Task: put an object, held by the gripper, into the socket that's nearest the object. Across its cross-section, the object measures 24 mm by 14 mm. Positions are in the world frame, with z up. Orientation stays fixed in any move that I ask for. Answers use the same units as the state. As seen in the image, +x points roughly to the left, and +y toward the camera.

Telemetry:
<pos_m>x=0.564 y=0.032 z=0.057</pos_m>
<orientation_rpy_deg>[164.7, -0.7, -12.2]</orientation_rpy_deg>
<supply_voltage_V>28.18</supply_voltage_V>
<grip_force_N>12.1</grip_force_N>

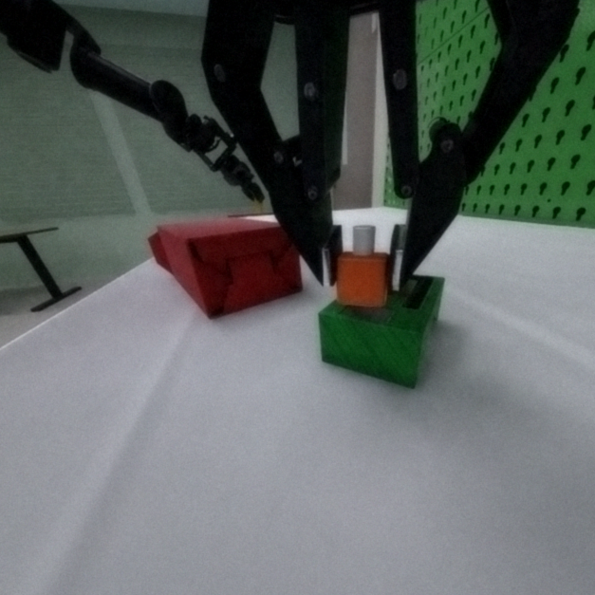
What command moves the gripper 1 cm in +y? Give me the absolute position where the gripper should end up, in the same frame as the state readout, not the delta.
x=0.564 y=0.042 z=0.057
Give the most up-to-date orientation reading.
[164.7, -0.7, -12.2]
